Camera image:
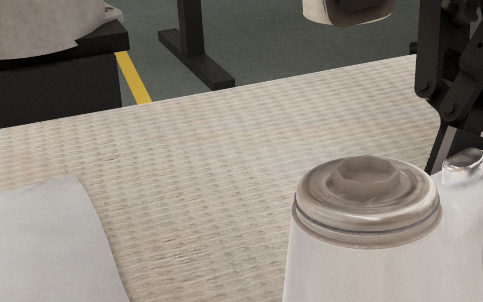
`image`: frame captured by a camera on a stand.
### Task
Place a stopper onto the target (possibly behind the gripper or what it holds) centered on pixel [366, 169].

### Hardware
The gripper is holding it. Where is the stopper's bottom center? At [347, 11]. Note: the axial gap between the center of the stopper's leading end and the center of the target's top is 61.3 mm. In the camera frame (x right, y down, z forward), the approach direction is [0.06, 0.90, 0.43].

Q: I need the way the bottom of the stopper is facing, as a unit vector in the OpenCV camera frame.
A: [0.06, 0.89, 0.44]

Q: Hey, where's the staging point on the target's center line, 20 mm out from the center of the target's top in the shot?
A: [366, 119]

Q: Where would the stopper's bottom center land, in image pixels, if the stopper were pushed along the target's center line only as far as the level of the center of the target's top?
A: [348, 171]

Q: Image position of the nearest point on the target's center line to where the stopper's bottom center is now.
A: [367, 9]

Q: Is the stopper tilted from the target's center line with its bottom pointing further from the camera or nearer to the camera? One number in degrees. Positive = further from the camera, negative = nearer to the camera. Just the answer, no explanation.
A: 1

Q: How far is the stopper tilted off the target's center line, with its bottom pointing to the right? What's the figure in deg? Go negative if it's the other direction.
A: 0

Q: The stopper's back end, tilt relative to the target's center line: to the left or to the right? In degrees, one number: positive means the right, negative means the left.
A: 0

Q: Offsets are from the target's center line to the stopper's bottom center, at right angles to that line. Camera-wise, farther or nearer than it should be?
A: Nearer

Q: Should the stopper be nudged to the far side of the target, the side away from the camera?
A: Yes

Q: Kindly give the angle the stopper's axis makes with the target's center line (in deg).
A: 1°
